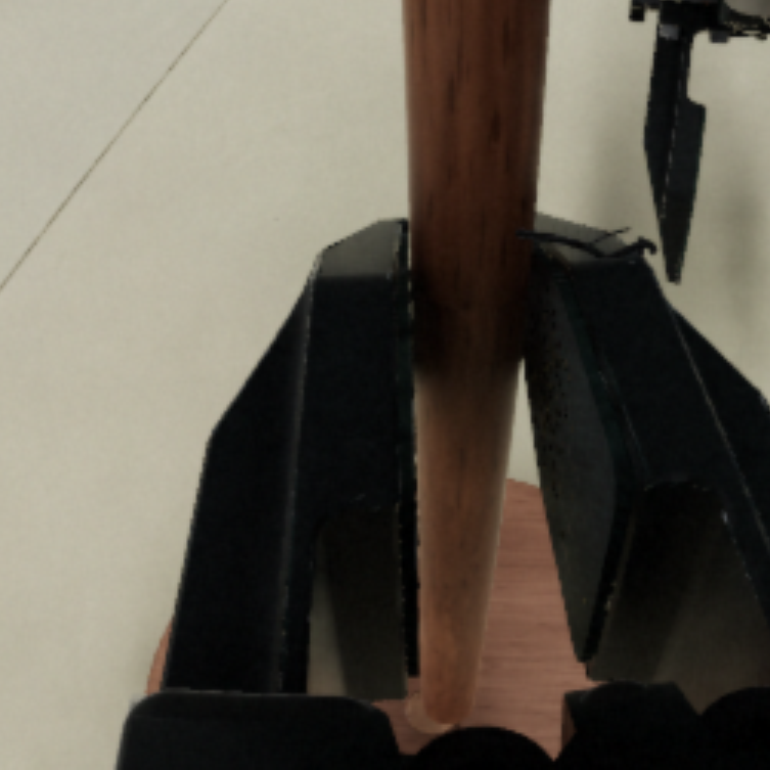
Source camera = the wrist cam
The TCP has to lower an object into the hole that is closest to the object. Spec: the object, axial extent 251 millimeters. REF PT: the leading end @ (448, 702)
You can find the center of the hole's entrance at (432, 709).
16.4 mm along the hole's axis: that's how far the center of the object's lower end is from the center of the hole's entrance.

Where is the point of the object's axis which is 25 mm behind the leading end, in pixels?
(450, 671)
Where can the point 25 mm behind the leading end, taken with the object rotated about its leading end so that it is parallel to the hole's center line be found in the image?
(450, 676)
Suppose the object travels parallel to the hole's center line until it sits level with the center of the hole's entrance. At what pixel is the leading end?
(447, 716)
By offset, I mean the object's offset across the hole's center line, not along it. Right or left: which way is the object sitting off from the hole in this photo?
right
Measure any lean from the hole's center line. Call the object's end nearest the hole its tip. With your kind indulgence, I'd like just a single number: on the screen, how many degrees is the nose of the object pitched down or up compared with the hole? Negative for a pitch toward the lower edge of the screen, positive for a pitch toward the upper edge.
-3°
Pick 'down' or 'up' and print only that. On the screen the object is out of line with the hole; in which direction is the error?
down
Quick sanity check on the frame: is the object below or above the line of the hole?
Below
